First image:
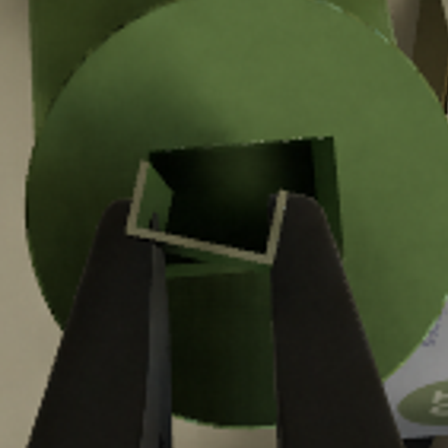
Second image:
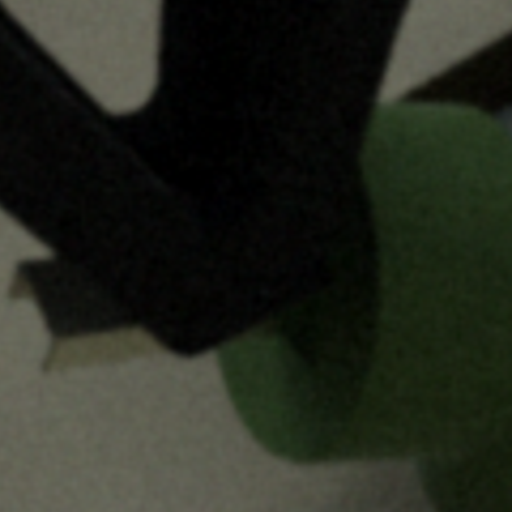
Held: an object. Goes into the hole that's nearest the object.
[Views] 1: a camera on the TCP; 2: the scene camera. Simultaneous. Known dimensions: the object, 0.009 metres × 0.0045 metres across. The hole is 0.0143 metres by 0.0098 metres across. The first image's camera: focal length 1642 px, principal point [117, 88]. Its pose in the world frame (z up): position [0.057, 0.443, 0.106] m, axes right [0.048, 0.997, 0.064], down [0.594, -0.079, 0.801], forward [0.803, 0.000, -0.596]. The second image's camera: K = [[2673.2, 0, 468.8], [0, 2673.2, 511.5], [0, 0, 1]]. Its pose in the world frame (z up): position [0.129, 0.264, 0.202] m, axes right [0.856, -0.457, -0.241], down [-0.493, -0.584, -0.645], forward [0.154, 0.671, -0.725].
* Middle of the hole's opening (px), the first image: [246, 207]
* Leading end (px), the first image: [218, 233]
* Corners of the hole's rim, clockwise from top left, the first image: [148, 150], [333, 135], [344, 263], [158, 278]
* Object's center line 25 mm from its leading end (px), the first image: [206, 212]
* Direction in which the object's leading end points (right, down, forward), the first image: [0.09, 0.14, 0.99]
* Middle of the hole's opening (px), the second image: [289, 282]
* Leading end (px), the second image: [279, 280]
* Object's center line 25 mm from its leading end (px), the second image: [31, 317]
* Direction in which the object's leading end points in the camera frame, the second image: [0.83, -0.17, 0.53]
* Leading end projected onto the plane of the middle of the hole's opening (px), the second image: [304, 280]
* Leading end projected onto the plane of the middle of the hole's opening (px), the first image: [216, 231]
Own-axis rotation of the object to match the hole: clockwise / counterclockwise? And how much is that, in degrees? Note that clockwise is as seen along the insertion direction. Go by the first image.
Counterclockwise, 17°
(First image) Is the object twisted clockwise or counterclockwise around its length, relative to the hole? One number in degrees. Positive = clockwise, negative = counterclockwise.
17
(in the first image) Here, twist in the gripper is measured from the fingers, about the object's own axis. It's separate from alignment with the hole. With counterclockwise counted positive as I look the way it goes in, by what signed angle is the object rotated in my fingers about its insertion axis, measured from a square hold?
-14°
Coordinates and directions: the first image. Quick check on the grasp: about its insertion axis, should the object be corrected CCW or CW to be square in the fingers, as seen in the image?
CCW
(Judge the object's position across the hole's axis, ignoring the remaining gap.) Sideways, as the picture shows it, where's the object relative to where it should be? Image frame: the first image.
Too far left
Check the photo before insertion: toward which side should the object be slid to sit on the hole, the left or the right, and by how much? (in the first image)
The right, 2.3 mm
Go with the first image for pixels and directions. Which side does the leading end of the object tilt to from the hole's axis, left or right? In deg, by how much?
Right, 5°
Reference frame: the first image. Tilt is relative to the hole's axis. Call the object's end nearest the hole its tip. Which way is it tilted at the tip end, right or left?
right
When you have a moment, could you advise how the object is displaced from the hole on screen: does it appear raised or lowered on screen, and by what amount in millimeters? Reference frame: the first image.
Lowered, 1.9 mm
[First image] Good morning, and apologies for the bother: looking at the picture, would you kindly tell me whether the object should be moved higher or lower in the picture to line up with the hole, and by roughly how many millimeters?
Higher, by 1.9 mm
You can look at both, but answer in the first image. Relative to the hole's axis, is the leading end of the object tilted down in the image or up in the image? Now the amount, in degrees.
Down, 5°
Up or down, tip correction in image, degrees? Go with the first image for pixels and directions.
Up 5°
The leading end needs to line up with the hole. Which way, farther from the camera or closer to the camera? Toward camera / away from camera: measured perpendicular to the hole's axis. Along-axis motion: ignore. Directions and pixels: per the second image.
Farther
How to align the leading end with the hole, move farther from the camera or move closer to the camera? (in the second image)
Farther
